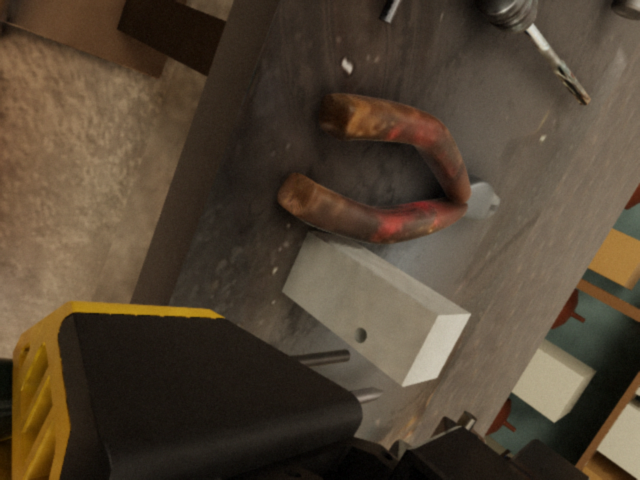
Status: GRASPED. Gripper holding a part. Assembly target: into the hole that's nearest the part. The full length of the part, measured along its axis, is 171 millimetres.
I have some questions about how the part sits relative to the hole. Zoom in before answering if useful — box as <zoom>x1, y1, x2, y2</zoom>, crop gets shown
<zoom>280, 310, 380, 410</zoom>
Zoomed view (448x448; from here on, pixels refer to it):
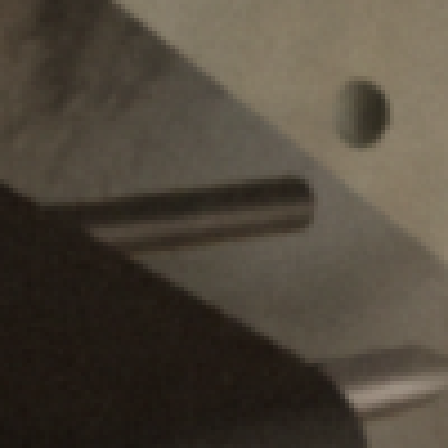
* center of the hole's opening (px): (360, 113)
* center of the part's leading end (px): (296, 203)
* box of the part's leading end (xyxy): [273, 174, 320, 232]
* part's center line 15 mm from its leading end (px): (190, 213)
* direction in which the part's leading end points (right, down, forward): [0.62, 0.12, 0.78]
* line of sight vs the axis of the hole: 34 degrees
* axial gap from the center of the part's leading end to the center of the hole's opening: 8.8 mm
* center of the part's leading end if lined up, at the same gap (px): (304, 118)
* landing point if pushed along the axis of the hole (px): (352, 195)
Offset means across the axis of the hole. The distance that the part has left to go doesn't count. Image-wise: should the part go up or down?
Up
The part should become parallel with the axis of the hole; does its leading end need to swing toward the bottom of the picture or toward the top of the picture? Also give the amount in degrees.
1 degree up
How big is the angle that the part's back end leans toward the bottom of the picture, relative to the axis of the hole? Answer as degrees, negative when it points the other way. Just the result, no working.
-1
